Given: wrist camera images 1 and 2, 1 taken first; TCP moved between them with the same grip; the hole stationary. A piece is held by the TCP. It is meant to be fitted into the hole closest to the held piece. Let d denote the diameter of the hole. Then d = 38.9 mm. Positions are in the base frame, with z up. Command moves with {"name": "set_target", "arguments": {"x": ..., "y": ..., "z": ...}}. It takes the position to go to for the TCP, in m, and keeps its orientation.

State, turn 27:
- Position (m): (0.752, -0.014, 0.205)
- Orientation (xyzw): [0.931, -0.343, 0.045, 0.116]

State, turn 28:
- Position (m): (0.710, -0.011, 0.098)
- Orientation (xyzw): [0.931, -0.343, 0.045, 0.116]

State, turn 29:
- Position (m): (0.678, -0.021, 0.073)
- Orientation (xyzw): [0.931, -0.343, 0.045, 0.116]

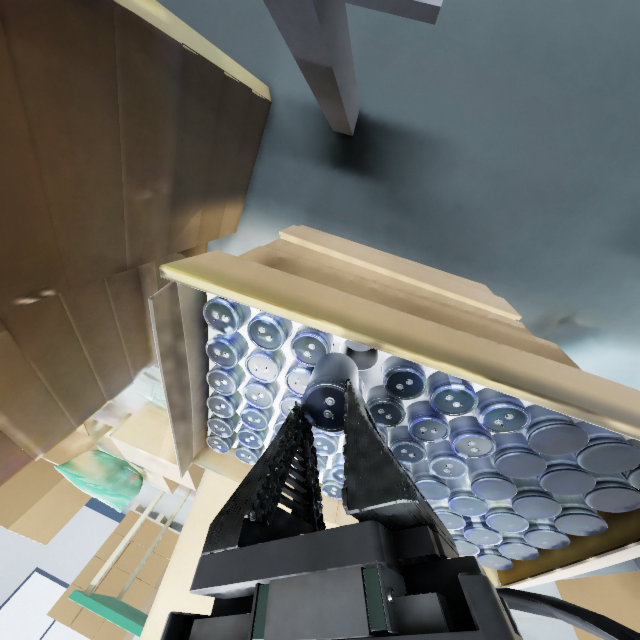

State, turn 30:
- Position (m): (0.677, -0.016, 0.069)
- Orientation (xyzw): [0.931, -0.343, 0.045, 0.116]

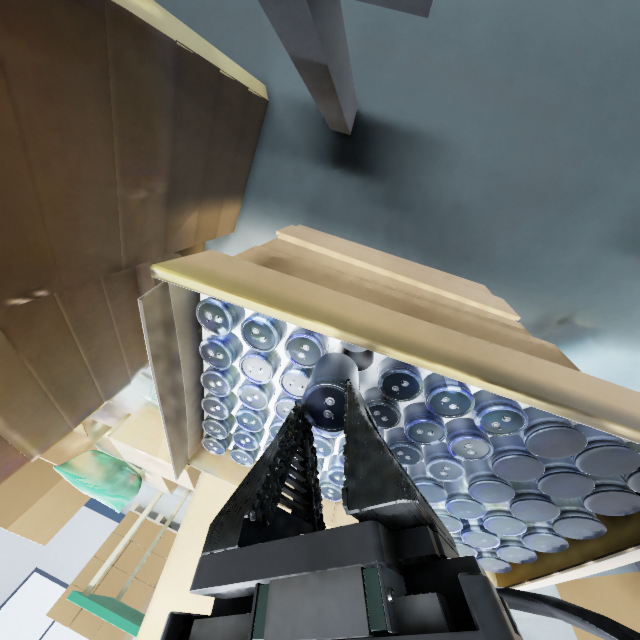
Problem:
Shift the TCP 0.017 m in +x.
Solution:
{"name": "set_target", "arguments": {"x": 0.694, "y": -0.016, "z": 0.069}}
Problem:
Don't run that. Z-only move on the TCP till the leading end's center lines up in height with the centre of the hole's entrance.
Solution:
{"name": "set_target", "arguments": {"x": 0.677, "y": -0.016, "z": 0.042}}
